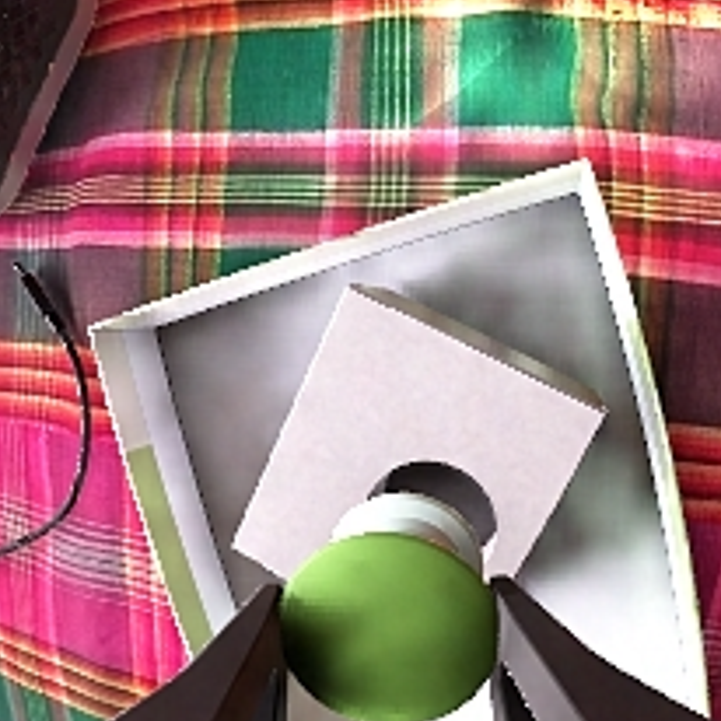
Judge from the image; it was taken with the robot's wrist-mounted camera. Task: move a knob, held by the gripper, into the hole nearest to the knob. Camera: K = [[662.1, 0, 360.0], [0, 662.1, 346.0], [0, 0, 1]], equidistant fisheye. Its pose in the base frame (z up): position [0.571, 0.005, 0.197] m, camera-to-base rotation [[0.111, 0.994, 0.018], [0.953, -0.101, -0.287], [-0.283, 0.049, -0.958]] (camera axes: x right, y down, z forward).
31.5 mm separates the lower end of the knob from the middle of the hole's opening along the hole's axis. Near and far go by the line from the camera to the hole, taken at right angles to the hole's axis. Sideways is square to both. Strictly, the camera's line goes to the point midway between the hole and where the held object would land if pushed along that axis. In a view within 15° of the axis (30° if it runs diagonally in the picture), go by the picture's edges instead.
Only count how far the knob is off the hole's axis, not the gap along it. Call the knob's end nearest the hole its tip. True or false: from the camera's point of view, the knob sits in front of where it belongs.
True
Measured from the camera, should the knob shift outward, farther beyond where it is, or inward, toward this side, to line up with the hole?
Outward
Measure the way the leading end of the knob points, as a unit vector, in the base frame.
[-0.03, -0.13, -0.99]
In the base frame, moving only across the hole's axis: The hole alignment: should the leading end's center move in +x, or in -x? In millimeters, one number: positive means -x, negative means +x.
-1.9
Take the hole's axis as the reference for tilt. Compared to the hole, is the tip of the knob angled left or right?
Left.
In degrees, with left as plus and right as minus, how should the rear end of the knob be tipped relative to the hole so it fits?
+7°
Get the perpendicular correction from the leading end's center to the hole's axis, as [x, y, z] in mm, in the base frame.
[1.9, -1.4, 0.0]
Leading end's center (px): (404, 565)
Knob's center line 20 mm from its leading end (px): (394, 610)
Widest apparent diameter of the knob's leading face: 156 px
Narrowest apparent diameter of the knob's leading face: 141 px
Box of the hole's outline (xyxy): [363, 460, 496, 588]
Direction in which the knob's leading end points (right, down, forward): [0.15, -0.07, 0.99]
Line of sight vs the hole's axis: 21°
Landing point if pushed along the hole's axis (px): (433, 519)
